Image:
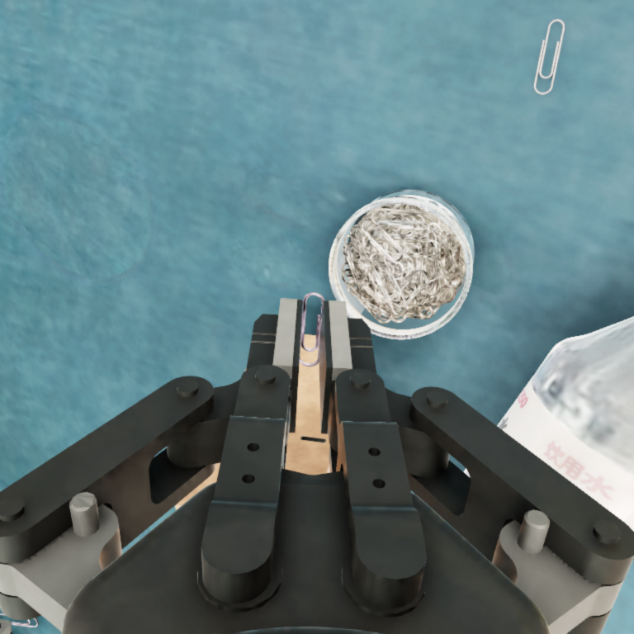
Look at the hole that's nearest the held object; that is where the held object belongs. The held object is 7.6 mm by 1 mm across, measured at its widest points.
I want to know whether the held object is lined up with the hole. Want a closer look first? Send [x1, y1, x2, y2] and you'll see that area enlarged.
[150, 280, 430, 560]
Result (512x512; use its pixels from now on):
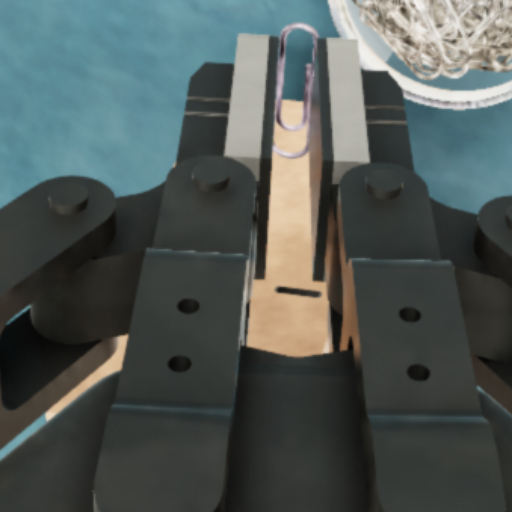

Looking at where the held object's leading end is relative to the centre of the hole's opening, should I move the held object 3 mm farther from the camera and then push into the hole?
Not yet. Tilt the held object's back end 6° left and 5° farther from the camera, pivoting on its leading end. Turn it 5° clockwise, as seen from its back end. Then make that move, and push it straight in.

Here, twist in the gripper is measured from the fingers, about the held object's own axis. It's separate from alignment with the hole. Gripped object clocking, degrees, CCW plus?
-8°
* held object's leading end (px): (288, 157)
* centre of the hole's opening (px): (298, 291)
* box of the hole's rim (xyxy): [277, 286, 319, 297]
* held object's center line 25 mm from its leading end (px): (296, 42)
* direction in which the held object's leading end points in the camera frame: [-0.06, 0.79, 0.61]
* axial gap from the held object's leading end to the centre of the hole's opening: 34 mm
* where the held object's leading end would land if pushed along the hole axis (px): (297, 303)
